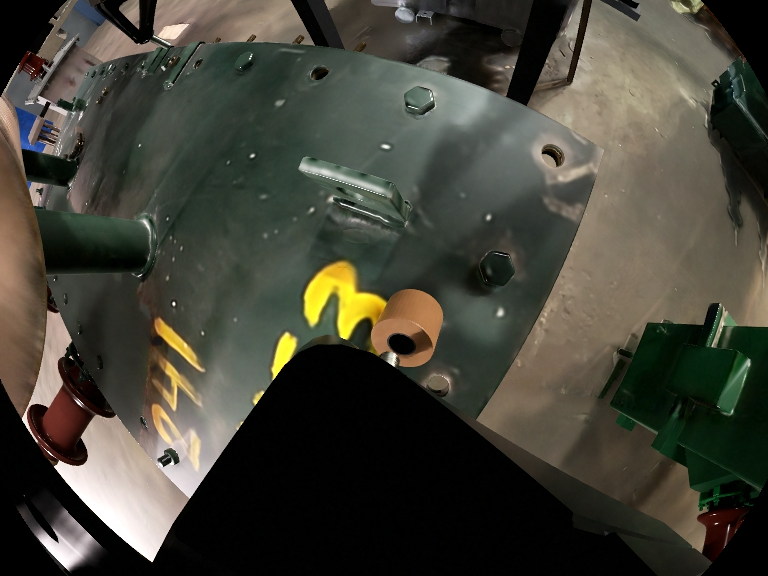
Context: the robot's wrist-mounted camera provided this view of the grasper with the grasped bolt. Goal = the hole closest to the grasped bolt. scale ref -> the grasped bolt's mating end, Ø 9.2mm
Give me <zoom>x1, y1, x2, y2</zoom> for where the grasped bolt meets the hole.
<zoom>350, 310, 450, 410</zoom>
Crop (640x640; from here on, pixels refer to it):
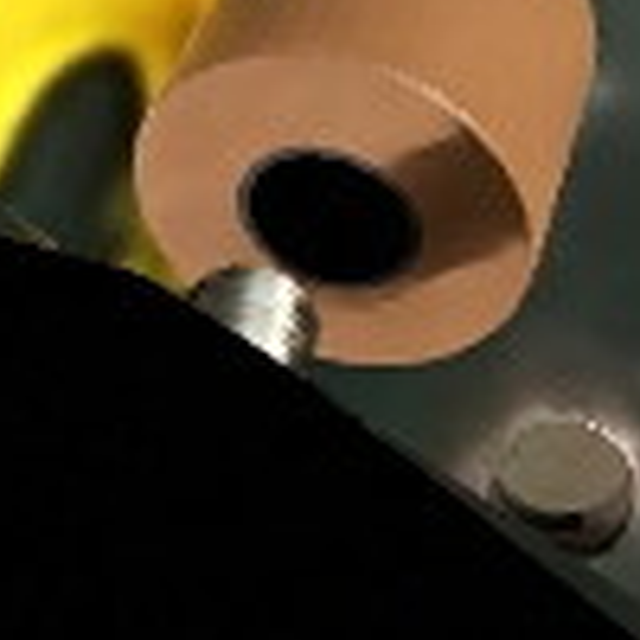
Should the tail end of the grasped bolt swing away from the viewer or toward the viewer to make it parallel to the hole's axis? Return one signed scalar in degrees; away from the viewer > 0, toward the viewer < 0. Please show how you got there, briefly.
If it were straight, the grasped bolt would be seen about 50° from end-on
It's seen about 30° from end-on
Its tail end leans 50 - 30 = 20° toward the viewer, so its leading end points away from the viewer
Answer: 20
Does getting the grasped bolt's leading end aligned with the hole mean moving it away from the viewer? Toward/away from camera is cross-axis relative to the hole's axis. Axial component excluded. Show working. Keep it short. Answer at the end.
Leading end at (248, 321), hole at (328, 220)
Gap along the axis ≈ 4.1 mm
Pushed straight in, it lands at (267, 279)
Its miss has a component of 78.0 px away from the viewer
Scale that way ≈ 10.25 px/mm
Offset = 78.0 / 10.25 = 7.6 mm
Answer: no
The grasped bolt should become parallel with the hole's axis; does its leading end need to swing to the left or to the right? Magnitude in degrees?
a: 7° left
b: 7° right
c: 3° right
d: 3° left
b
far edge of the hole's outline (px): (304, 273)
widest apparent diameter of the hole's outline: 169 px
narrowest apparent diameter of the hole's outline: 117 px
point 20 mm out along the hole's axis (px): (228, 449)
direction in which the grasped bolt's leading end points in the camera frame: [0.11, -0.27, 0.96]
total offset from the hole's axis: 7.9 mm
